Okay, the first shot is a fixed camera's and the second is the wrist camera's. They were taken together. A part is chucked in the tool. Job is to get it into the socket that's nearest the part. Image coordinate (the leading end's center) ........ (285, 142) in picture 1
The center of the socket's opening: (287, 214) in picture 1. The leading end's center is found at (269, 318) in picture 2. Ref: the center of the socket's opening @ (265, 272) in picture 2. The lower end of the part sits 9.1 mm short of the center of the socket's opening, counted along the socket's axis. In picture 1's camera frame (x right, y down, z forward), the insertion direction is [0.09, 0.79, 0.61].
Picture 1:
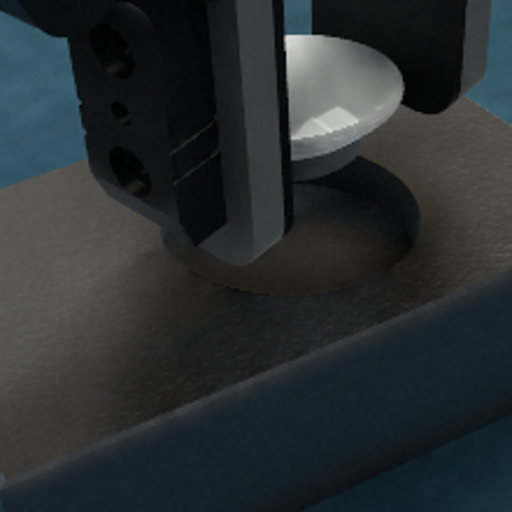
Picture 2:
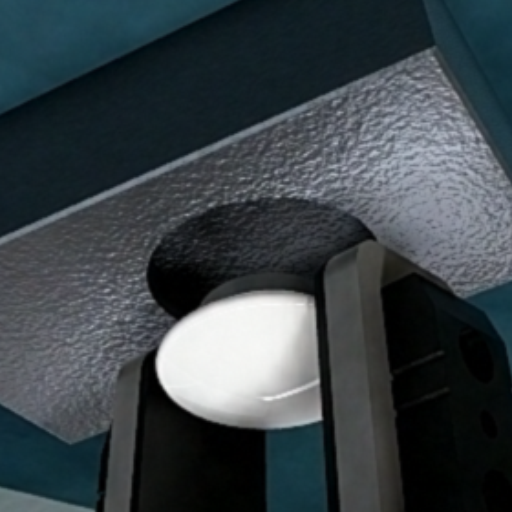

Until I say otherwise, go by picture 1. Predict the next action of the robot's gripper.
Swing the part's tail end 3.9° right and 2.9° towards the camera, pivoting on its leading end. Move the part 2.6 mm towards the camera. Then slide it straight in.
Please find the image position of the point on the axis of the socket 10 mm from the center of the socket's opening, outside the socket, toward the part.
(288, 147)
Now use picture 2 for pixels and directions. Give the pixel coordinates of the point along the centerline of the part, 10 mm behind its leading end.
(270, 385)
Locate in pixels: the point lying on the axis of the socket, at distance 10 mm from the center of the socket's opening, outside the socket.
(271, 334)
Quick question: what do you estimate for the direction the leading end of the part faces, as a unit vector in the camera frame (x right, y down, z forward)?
[-0.06, -0.66, 0.75]
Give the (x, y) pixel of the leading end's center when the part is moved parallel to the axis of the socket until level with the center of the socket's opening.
(265, 261)
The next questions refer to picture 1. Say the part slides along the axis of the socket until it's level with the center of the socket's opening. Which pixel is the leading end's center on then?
(284, 202)
